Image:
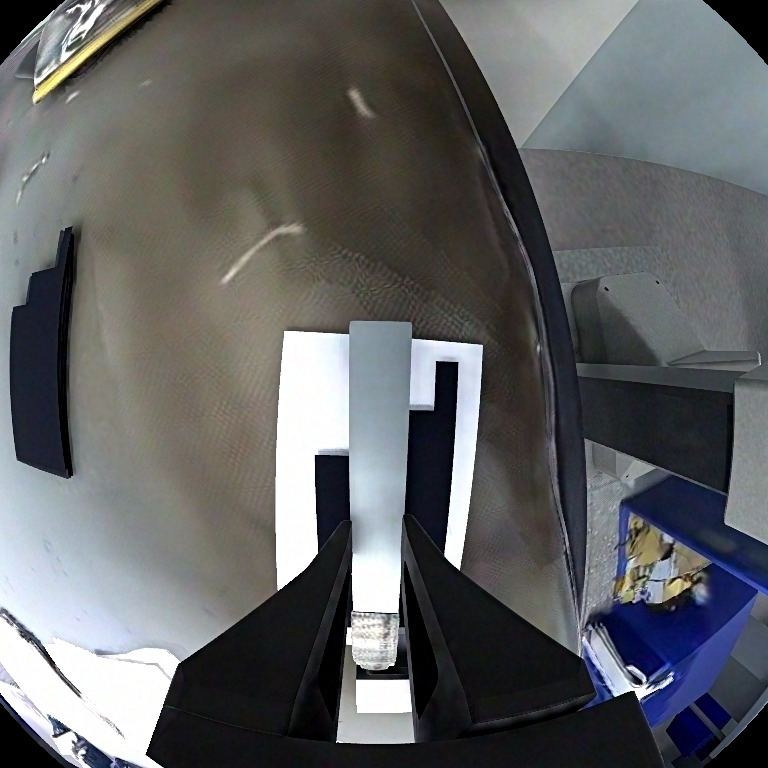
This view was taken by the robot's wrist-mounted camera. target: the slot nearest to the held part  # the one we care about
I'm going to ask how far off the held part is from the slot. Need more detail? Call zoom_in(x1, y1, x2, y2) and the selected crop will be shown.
zoom_in(310, 540, 480, 710)
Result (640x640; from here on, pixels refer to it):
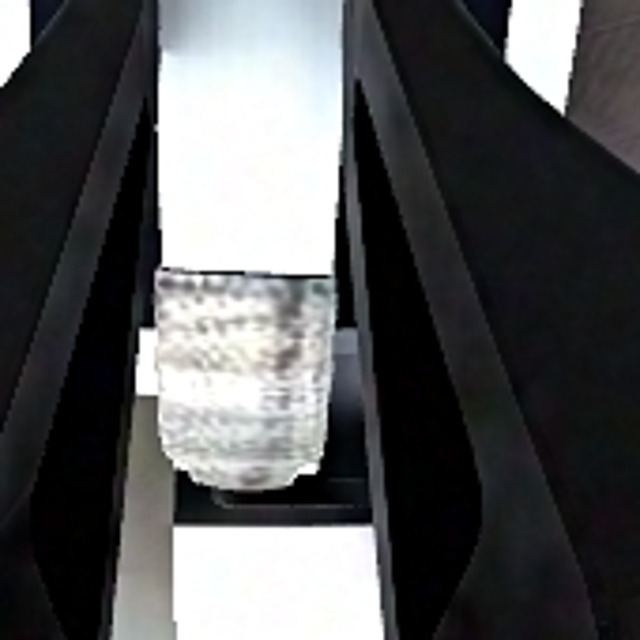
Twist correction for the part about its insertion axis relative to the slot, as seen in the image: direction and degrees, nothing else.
counterclockwise 3°
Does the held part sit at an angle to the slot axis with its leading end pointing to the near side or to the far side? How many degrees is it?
Far side, 6°
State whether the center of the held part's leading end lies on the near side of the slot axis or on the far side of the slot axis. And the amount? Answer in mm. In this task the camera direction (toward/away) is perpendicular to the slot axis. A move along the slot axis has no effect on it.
Near side, 0.8 mm
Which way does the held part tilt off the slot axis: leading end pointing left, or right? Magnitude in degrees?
0°
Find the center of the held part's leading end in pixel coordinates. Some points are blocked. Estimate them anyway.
[242, 484]
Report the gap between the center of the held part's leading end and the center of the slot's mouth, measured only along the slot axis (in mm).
2.6 mm
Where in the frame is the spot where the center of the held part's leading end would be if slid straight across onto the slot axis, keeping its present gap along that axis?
[309, 482]
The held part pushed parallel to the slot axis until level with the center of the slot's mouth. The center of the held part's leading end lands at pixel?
[242, 495]
